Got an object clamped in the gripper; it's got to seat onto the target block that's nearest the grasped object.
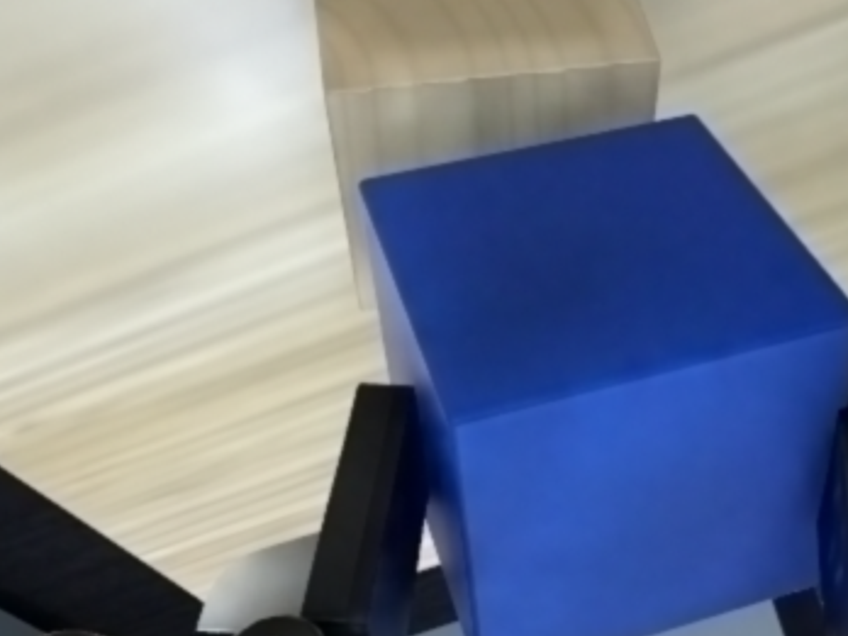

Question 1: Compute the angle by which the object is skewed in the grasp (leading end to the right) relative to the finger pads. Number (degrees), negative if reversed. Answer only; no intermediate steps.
-23
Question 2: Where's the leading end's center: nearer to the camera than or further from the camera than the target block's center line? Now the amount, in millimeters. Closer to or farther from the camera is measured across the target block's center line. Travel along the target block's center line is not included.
1 mm further
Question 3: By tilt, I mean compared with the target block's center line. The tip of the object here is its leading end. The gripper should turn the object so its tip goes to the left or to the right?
So the tip goes to the right.
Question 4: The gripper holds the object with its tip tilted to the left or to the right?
The tip is tilted to the left.
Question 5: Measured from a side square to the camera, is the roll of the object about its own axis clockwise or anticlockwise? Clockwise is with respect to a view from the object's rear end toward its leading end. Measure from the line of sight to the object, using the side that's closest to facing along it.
Clockwise
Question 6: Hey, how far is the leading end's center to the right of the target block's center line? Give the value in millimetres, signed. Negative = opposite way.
3
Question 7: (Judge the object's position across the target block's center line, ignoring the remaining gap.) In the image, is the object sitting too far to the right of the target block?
Yes
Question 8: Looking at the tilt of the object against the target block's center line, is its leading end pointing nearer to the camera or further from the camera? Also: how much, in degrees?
11° further
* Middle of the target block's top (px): [499, 196]
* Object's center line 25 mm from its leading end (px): [592, 384]
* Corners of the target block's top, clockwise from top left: [321, 92], [664, 57], [639, 279], [358, 315]
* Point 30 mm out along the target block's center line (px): [530, 338]
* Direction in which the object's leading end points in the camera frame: [-0.33, -0.61, 0.72]
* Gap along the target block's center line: 19 mm
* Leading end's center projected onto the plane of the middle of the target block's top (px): [519, 196]
